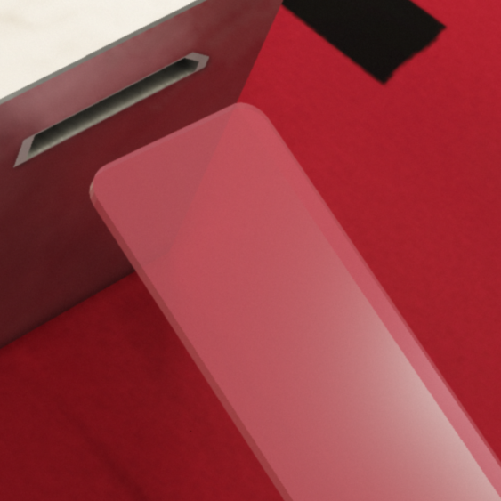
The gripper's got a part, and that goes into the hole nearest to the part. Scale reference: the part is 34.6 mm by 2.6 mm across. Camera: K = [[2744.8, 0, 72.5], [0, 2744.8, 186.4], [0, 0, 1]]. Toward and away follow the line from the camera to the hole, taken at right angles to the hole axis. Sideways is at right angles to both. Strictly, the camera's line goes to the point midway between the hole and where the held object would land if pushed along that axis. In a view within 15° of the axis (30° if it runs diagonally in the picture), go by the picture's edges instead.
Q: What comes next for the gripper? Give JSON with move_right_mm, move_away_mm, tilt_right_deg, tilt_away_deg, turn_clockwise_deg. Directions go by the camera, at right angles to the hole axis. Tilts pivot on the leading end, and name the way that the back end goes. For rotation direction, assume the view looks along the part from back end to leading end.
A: {"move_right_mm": -2.0, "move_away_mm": -8.7, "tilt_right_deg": 11, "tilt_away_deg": -4, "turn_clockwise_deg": 9}
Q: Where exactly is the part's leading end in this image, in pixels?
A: (169, 137)
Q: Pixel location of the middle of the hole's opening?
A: (117, 102)
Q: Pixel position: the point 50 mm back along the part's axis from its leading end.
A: (339, 395)
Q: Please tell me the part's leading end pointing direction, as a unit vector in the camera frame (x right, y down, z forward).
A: [-0.52, -0.81, 0.28]
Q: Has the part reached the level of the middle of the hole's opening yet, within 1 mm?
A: No
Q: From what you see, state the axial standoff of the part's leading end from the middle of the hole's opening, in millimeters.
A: 7.2 mm
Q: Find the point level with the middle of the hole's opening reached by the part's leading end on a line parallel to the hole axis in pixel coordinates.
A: (139, 107)
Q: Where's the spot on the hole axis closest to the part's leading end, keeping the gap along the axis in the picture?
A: (147, 132)
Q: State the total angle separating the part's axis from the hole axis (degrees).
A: 11.4 deg
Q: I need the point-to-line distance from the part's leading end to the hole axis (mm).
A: 8.9 mm
